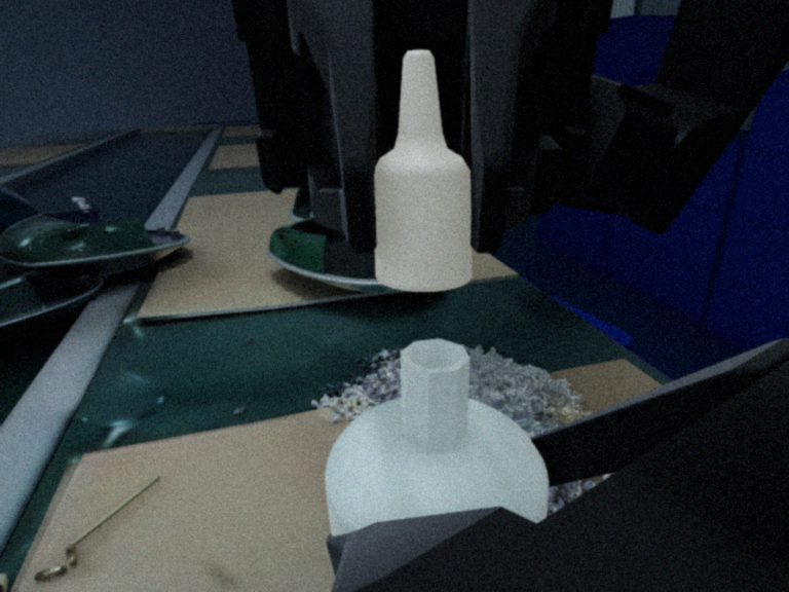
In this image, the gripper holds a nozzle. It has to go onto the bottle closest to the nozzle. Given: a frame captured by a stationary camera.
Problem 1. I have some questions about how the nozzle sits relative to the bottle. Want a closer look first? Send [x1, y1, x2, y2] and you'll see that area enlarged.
[140, 0, 580, 440]
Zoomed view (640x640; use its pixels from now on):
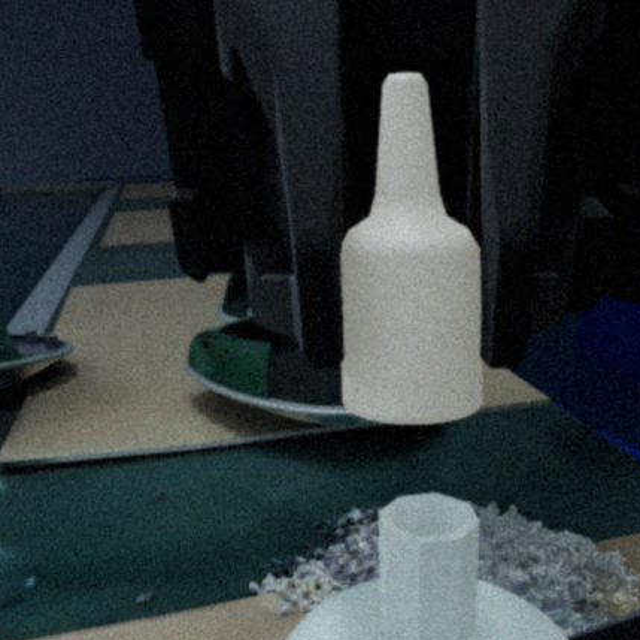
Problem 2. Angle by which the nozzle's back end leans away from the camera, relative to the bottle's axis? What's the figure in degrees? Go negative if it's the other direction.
+2
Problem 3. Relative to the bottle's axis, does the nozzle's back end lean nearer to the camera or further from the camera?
Further
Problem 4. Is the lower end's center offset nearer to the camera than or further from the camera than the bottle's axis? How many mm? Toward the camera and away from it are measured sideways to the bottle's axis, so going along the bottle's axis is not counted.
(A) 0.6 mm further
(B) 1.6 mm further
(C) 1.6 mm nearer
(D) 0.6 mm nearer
B
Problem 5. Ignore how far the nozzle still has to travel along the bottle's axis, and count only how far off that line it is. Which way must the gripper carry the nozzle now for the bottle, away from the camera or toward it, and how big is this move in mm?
Toward the camera, 1.6 mm.
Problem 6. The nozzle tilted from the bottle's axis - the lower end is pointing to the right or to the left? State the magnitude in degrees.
Left, 1°
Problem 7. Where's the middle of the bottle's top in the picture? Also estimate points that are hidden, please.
[428, 516]
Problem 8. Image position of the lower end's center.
[412, 400]
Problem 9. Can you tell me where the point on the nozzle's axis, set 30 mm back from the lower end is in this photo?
[413, 136]
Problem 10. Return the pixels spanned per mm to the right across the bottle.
7.8
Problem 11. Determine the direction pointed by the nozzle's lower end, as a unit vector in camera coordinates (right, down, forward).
[0.02, 0.93, 0.36]
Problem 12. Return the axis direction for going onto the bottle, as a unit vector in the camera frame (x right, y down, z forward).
[0.03, 0.92, 0.39]
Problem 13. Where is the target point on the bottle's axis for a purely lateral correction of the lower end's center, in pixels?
[428, 404]
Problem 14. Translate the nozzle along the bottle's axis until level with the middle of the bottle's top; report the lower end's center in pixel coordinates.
[413, 510]
